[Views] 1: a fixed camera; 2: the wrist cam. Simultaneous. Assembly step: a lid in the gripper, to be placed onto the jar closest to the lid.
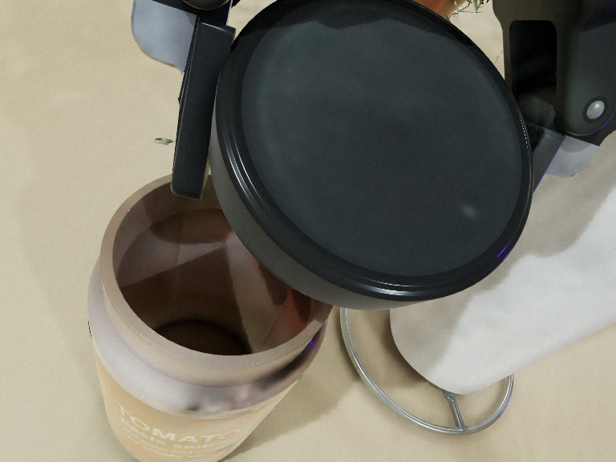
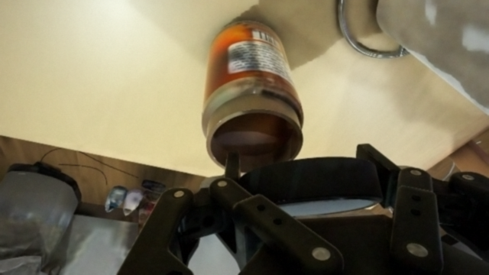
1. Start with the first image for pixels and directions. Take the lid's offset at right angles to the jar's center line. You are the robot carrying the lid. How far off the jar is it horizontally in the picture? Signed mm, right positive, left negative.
+21.8 mm

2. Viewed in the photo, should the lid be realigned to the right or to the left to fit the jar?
Left

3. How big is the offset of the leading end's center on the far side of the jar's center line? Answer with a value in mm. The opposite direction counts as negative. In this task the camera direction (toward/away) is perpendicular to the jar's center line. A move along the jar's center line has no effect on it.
+16.3

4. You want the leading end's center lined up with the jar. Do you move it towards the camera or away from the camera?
towards

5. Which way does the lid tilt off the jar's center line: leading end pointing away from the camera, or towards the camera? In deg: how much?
away, 21°

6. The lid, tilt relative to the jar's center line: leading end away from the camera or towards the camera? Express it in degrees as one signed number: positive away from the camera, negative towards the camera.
+21

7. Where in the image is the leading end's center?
[360, 160]

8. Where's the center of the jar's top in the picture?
[230, 251]

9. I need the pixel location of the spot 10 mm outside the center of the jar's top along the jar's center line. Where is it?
[237, 230]

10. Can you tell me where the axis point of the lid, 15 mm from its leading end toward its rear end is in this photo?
[388, 130]

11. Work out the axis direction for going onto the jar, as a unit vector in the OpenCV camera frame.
[-0.31, 0.60, 0.74]

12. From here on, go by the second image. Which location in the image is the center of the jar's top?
[254, 146]

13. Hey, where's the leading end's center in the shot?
[303, 177]

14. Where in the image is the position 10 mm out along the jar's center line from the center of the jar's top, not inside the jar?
[255, 157]

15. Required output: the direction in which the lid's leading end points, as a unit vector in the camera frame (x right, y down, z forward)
[-0.06, -0.92, 0.38]

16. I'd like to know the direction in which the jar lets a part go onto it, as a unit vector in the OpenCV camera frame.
[-0.04, -0.71, 0.70]

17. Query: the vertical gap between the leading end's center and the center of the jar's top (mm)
35.0 mm

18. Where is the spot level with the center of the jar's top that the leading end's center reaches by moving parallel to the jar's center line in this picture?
[293, 133]

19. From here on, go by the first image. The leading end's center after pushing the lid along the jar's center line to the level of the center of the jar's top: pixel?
[315, 241]
